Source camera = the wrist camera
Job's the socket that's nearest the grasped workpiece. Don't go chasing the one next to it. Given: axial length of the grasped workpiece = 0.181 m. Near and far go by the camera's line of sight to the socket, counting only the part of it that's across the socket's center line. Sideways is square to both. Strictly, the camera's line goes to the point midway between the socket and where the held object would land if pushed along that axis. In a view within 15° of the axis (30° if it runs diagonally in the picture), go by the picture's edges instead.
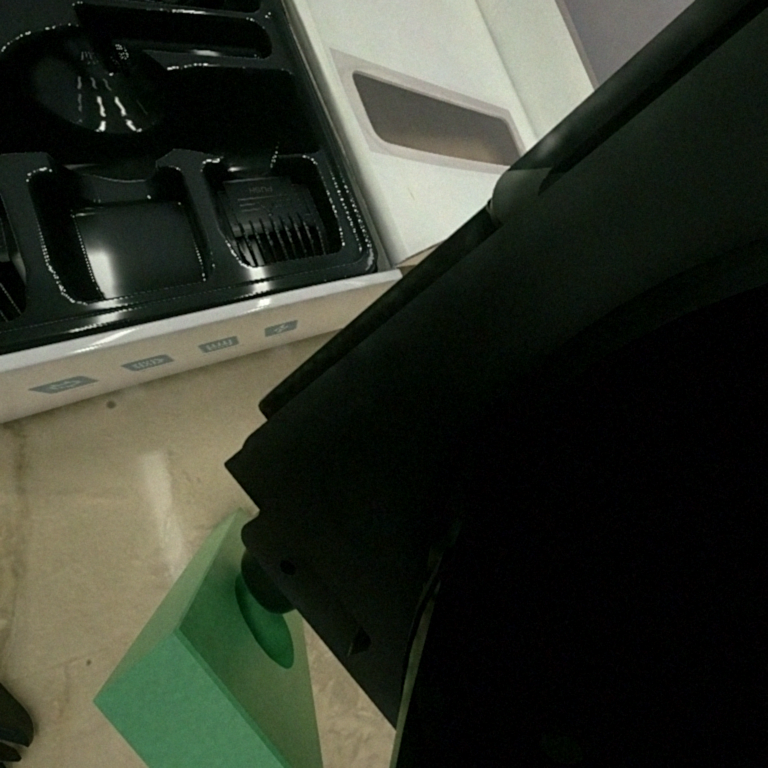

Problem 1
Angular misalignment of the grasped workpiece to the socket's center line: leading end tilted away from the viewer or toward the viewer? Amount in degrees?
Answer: away, 5°

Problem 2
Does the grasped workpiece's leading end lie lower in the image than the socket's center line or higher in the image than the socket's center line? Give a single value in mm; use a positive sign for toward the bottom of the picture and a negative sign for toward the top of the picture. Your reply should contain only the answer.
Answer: -8.8

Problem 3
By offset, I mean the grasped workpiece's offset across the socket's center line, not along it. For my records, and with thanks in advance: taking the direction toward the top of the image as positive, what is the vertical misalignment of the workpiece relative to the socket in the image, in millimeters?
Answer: +8.8 mm

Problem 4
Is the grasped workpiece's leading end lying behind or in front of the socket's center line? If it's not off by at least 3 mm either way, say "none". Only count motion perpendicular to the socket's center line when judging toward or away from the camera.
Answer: none

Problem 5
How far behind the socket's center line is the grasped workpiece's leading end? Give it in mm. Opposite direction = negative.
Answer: +0.7

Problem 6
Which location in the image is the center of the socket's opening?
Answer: [265, 615]

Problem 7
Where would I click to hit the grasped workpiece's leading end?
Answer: [256, 586]

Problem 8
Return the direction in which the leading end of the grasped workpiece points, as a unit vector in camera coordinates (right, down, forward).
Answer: [-0.76, 0.59, -0.28]

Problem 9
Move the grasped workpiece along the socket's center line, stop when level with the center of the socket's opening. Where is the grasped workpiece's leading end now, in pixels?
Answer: [250, 591]
